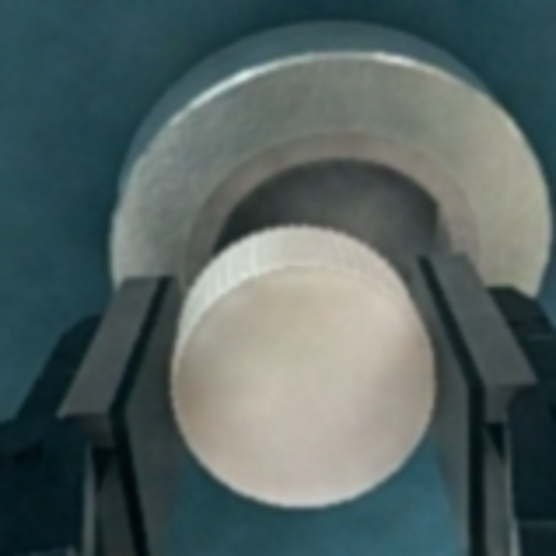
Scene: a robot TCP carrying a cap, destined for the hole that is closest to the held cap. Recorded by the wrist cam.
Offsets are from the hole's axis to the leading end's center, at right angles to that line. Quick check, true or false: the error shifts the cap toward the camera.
False
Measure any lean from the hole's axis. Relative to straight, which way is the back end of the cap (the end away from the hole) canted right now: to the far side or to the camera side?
Camera side
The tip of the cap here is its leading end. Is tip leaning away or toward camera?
away
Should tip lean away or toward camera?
toward
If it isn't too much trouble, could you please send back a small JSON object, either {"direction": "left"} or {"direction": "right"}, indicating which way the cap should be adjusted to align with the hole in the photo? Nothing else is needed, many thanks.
{"direction": "right"}
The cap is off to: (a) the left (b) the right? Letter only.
a
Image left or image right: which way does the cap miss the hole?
Image left
